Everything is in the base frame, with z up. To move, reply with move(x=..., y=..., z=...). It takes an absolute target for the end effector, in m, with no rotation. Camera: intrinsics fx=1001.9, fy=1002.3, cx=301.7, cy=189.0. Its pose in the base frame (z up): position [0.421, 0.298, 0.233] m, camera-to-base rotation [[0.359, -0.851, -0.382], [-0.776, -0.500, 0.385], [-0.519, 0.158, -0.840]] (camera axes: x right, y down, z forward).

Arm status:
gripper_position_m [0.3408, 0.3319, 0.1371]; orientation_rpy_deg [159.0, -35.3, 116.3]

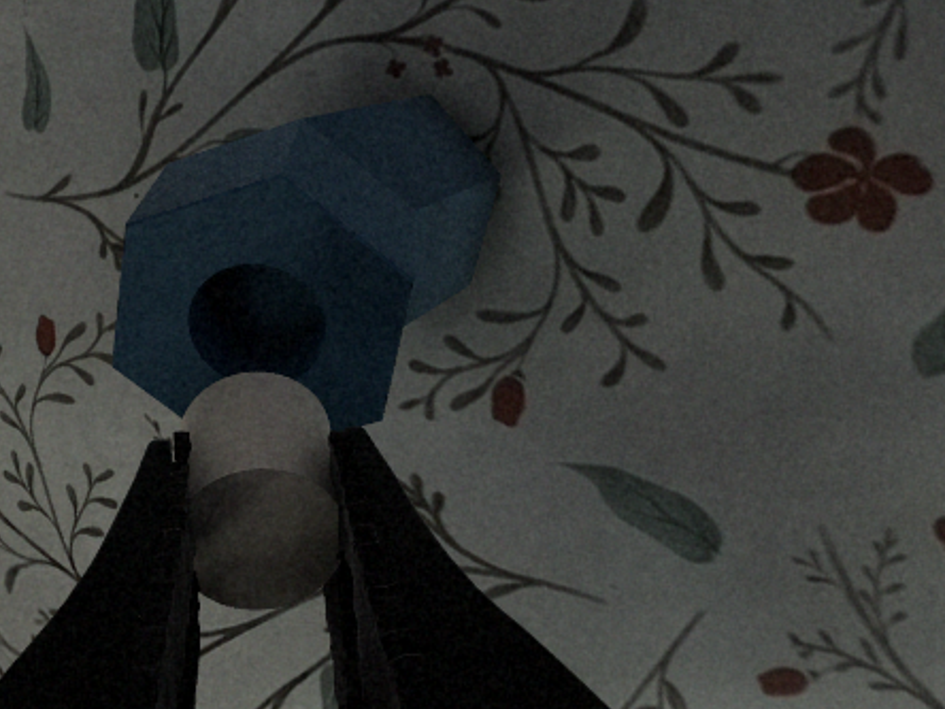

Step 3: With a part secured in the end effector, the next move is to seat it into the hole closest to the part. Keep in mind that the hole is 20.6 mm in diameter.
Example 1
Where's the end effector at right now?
[0.3408, 0.3319, 0.1371]
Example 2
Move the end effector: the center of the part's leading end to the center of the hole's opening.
move(x=0.3446, y=0.3448, z=0.1215)
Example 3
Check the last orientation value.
[159.0, -35.3, 116.3]
